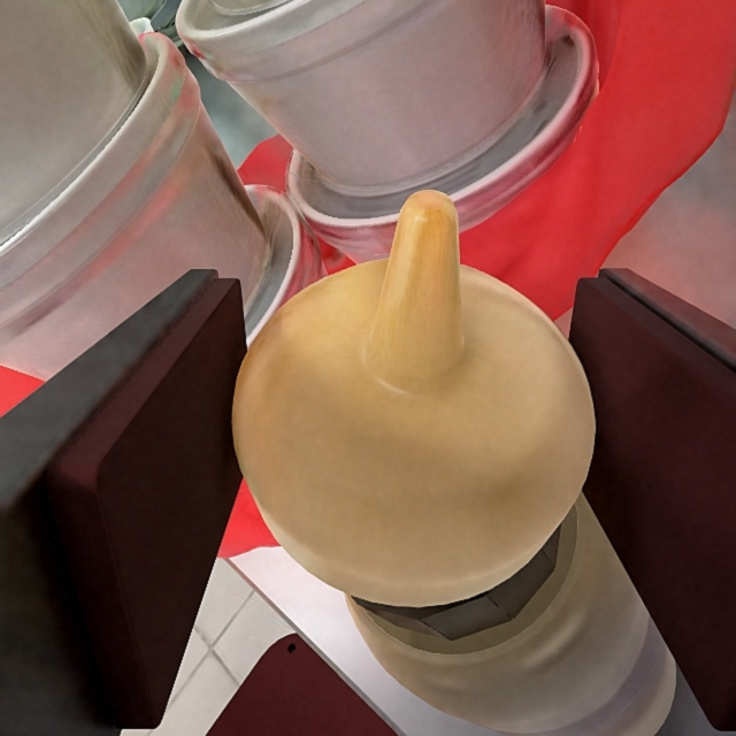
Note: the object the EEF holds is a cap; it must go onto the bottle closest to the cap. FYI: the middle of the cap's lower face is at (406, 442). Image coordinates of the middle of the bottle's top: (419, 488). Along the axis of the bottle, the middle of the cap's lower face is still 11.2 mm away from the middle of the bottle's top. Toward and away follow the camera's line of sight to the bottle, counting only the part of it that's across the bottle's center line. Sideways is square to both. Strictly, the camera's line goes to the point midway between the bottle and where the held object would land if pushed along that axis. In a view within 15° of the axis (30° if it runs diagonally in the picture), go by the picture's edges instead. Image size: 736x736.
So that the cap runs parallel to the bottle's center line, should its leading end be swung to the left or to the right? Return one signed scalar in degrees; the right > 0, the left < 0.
18
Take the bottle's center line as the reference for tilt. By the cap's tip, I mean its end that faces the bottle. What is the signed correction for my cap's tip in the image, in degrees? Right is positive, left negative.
18°
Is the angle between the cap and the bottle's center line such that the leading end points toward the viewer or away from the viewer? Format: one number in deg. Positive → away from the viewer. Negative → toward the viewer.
19
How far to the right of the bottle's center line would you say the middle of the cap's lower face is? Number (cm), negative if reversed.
0.32
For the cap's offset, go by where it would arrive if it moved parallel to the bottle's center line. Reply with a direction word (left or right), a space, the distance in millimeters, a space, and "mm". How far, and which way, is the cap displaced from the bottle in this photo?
right 3.2 mm
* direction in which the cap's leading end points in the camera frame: [0.01, 0.55, 0.83]
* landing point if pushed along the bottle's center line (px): (437, 476)
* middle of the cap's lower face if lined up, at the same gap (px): (387, 455)
